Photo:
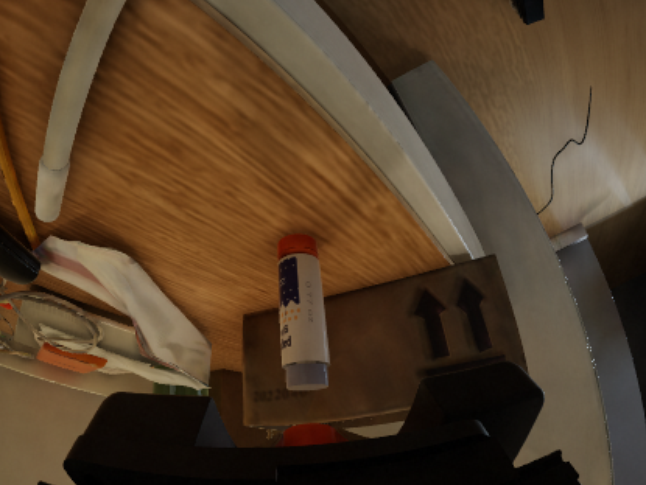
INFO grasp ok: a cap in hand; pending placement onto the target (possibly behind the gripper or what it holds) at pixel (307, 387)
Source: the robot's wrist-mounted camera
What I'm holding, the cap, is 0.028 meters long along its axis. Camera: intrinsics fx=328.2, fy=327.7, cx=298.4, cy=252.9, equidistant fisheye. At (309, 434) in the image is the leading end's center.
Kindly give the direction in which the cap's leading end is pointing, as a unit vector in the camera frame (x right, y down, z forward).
[-0.04, -0.57, 0.82]
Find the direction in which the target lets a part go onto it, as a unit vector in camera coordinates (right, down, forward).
[-0.04, -0.85, 0.53]
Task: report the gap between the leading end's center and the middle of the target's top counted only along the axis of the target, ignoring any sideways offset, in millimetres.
24.8 mm
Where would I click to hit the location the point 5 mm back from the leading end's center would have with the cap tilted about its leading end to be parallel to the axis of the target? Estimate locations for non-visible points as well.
(310, 443)
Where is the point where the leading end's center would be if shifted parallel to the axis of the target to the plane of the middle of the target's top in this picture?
(307, 387)
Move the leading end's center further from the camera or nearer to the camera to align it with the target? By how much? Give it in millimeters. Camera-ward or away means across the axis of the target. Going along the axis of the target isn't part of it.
Unclear from this view: probably between 1.0 mm nearer and 22.0 mm further. I'd look again from closer, or from another side.
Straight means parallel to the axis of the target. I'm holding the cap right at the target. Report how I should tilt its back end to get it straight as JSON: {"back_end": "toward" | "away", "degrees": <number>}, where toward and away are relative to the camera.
{"back_end": "away", "degrees": 23}
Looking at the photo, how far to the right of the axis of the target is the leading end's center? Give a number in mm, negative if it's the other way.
-0.3
